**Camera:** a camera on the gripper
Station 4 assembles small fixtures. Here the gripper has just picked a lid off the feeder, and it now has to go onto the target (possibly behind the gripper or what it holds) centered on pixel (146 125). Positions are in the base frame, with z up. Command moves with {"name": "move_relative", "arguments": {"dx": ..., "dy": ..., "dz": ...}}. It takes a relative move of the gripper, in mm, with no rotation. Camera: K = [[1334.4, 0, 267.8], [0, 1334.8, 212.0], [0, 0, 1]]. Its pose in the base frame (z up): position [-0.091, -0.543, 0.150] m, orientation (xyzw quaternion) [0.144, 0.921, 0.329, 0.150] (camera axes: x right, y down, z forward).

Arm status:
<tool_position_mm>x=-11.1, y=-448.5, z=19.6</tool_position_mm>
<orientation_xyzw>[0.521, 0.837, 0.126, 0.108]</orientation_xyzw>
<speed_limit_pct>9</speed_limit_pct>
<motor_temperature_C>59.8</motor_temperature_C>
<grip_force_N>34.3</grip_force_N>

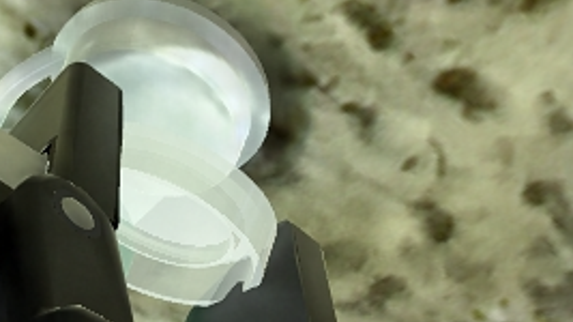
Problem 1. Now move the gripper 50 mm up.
{"name": "move_relative", "arguments": {"dx": 0.0, "dy": 0.0, "dz": 50.0}}
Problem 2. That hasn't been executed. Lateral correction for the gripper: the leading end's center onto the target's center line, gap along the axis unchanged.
{"name": "move_relative", "arguments": {"dx": 3.5, "dy": -5.0, "dz": 0.0}}
